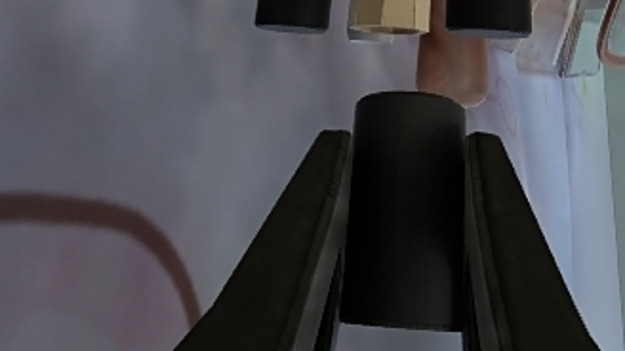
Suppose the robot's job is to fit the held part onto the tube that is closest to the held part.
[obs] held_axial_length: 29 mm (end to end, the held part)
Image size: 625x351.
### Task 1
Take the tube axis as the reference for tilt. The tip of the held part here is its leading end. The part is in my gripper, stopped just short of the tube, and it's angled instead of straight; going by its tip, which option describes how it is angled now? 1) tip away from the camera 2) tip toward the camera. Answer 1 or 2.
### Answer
1

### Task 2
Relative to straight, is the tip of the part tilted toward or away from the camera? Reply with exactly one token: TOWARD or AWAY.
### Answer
AWAY

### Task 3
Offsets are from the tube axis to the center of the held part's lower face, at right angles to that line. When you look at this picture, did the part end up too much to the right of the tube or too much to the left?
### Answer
right

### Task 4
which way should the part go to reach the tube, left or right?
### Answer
left

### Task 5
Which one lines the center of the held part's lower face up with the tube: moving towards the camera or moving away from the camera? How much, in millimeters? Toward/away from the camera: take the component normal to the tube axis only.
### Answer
Unclear from this view: somewhere between 12.0 mm towards and 2.0 mm away. A closer look or another angle would help.
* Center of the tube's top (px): [388, 30]
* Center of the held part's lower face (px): [410, 105]
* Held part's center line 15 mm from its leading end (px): [406, 209]
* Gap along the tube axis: 11.8 mm
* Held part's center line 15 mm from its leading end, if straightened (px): [405, 209]
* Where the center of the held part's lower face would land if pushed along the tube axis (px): [413, 32]
